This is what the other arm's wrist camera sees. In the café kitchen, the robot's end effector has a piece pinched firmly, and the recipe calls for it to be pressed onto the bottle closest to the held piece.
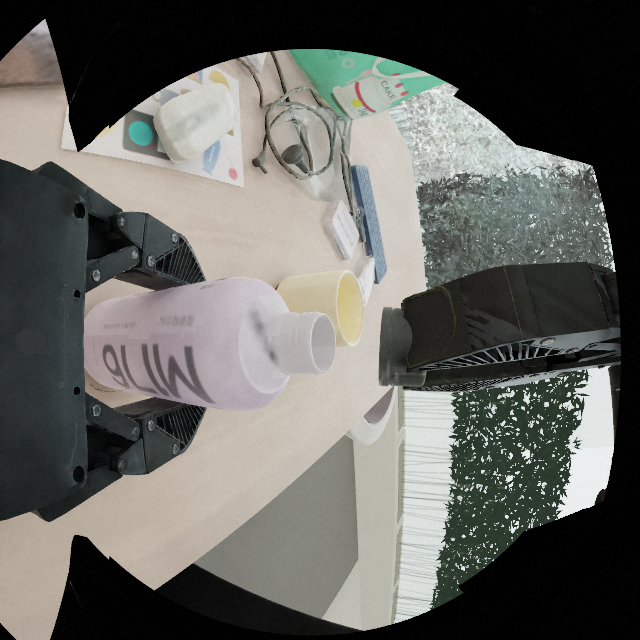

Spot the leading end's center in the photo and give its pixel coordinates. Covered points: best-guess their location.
(381, 346)
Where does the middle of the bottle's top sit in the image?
(324, 343)
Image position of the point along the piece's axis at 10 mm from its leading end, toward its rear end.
(407, 347)
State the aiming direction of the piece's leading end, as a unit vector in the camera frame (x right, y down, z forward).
[-0.97, -0.04, 0.24]
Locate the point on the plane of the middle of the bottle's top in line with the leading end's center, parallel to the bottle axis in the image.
(330, 346)
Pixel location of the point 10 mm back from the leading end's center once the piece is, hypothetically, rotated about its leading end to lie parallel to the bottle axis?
(406, 345)
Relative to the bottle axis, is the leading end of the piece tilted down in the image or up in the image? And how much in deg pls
Up, 4°
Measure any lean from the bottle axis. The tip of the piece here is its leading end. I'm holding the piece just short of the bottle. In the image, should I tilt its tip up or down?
Down
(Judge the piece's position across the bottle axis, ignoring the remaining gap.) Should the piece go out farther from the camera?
No
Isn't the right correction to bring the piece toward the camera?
Yes
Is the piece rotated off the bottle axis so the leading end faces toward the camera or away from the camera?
Toward
